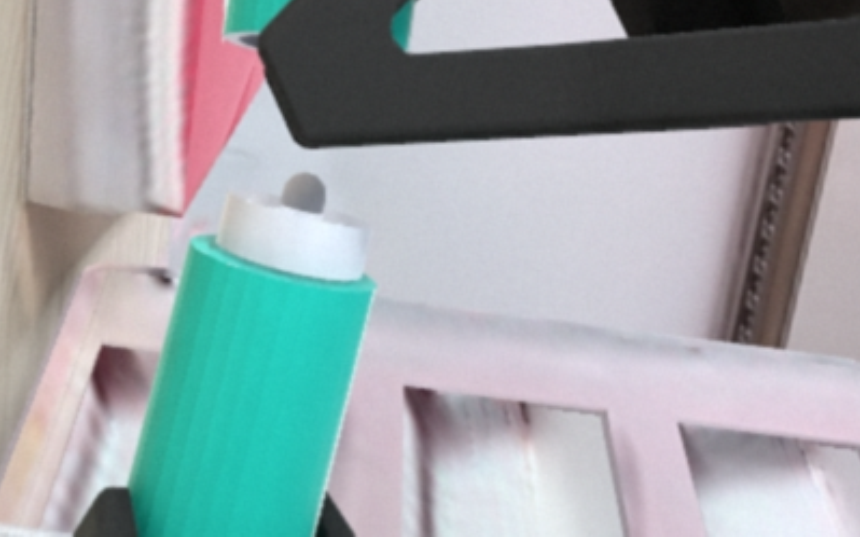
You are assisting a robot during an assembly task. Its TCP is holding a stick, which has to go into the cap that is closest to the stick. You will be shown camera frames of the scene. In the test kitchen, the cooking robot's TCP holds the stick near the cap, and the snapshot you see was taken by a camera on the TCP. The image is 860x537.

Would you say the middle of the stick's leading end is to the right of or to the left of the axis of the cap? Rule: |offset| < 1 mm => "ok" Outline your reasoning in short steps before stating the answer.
Leading end at (309, 172), cap at (315, 49)
Gap along the axis ≈ 16.6 mm
Pushed straight in, it lands at (326, 49)
Its miss has a component of 11.5 px to the right
Scale that way ≈ 7.42 px/mm
Offset = 11.5 / 7.42 = 1.5 mm
=> Right
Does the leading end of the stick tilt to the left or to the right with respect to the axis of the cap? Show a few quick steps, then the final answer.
Leading end at (309, 172)
30 mm back along its center line: (253, 395)
If it were straight, that would be at (277, 402)
The difference has a component of 24.9 px to the left
At about 7.66 px/mm, that's 24.9 / 7.66 = 3.3 mm
Its rear end leans asin(3.3 / 30) = 6° that way, so its leading end points to the right
=> Right
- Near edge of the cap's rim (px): (316, 38)
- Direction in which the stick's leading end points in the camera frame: [0.25, -0.97, 0.03]
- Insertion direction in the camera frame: [0.14, -0.99, 0.06]
